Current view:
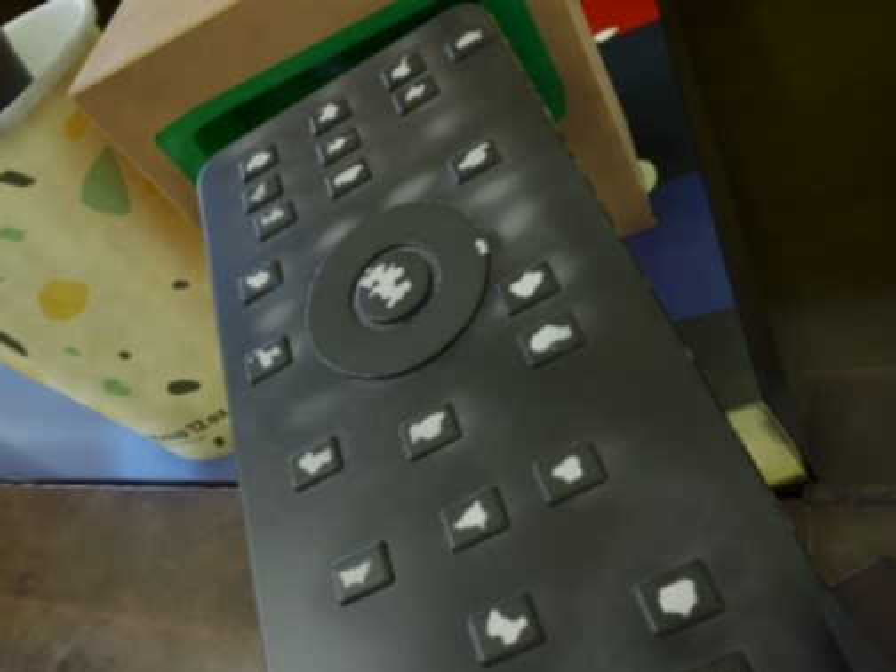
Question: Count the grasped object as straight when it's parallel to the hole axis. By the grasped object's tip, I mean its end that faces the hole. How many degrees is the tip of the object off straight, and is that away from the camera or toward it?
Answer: 2°, toward the camera

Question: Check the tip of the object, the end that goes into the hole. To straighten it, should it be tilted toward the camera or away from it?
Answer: Away from it

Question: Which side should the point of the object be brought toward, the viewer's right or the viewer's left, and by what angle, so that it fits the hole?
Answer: The viewer's right, 16°

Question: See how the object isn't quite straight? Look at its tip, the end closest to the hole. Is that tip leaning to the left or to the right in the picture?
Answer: Left

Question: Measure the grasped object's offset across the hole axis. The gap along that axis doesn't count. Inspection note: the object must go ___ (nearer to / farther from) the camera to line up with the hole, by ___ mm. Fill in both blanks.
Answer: Farther from, 5 mm
